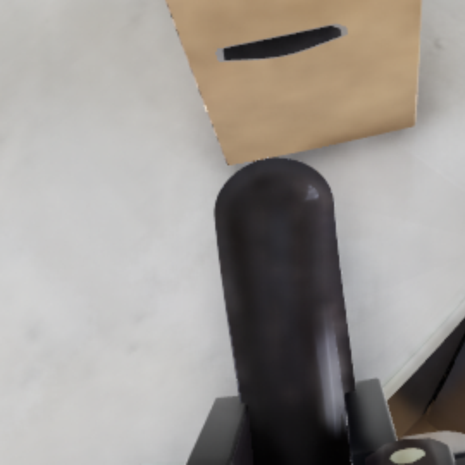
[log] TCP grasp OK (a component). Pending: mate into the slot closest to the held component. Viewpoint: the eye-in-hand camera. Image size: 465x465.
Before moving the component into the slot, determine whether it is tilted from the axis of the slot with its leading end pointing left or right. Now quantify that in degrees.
1 degree right

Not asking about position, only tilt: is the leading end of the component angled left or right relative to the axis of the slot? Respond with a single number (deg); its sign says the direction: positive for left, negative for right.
-1

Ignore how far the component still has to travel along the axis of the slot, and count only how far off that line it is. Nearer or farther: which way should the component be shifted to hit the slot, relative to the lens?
Nearer

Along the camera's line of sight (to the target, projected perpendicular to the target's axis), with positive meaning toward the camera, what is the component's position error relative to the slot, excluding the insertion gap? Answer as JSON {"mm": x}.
{"mm": -15.0}

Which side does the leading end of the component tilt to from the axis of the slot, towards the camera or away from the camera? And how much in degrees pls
6 degrees towards

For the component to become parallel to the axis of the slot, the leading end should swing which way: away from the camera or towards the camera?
away
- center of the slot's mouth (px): [282, 46]
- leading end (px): [267, 160]
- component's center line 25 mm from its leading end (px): [283, 270]
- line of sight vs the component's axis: 66 degrees
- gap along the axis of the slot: 18.7 mm
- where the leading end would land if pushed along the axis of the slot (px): [255, 92]
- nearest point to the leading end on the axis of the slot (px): [297, 116]
